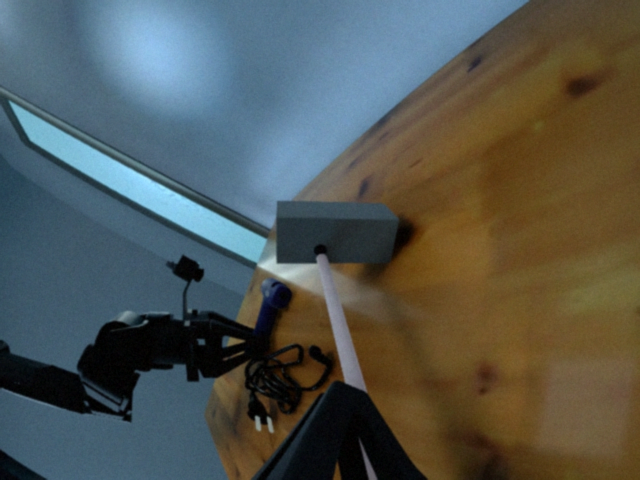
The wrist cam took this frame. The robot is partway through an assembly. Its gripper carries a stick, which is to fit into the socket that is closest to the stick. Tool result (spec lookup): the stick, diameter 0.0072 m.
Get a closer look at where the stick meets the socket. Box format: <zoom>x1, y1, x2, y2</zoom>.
<zoom>260, 200, 360, 300</zoom>
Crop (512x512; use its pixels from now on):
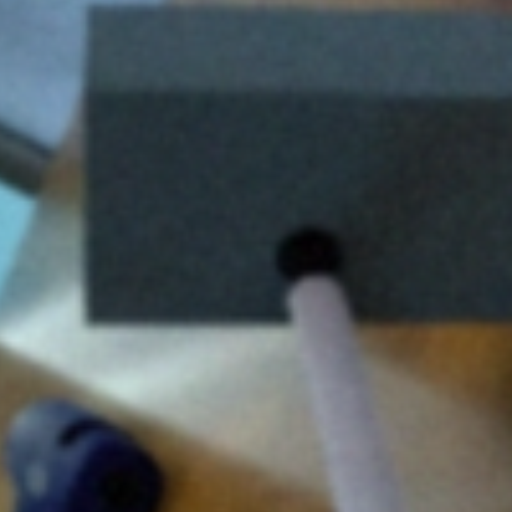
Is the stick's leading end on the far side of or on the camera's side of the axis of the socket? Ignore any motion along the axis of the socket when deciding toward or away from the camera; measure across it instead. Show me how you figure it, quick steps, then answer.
Leading end at [315, 297], socket at [308, 257]
Gap along the axis ≈ 1.0 mm
Pushed straight in, it lands at [314, 293]
Its miss has a component of 36.3 px away from the camera
Scale that way ≈ 6.56 px/mm
Offset = 36.3 / 6.56 = 5.5 mm
So: Far side
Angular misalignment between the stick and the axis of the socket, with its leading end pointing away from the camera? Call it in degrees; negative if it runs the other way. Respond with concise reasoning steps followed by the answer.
If it were straight, the stick would be seen about 32° from end-on
It's seen about 31° from end-on
Its back end leans 32 - 31 = 1° towards the camera, so its leading end points away from the camera
So: 1
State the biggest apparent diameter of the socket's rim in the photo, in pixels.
68
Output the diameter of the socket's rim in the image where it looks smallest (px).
58
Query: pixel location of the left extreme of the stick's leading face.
[288, 304]
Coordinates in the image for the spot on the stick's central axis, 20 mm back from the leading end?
[337, 380]
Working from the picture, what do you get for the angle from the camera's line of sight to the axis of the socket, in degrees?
30
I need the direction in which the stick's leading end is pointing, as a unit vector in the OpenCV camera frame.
[-0.13, -0.44, 0.89]
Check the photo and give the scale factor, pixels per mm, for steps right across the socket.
7.7
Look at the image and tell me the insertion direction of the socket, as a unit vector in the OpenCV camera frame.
[-0.12, -0.45, 0.88]
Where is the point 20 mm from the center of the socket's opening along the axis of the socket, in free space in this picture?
[330, 339]
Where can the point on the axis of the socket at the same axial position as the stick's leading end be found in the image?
[309, 261]
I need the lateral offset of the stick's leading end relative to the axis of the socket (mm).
5.5
